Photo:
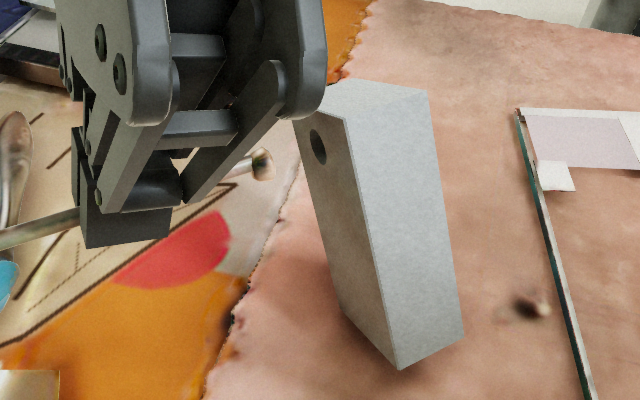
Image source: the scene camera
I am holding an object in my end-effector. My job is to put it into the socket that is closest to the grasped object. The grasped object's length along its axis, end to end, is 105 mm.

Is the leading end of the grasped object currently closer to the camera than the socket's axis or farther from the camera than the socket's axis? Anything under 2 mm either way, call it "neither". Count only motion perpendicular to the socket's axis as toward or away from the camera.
Closer
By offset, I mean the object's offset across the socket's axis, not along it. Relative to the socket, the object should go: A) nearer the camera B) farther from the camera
B
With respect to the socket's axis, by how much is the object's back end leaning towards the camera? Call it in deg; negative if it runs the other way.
+1
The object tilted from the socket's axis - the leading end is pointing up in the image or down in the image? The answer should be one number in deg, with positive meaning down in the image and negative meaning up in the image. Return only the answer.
+2
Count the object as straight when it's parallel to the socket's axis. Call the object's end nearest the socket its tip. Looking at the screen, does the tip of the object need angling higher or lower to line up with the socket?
Higher
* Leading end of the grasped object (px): (270, 162)
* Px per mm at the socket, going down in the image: 3.6
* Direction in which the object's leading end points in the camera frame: [0.90, -0.31, 0.32]
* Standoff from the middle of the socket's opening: 16.4 mm
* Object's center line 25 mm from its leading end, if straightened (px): (176, 195)
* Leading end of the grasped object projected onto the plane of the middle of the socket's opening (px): (327, 142)
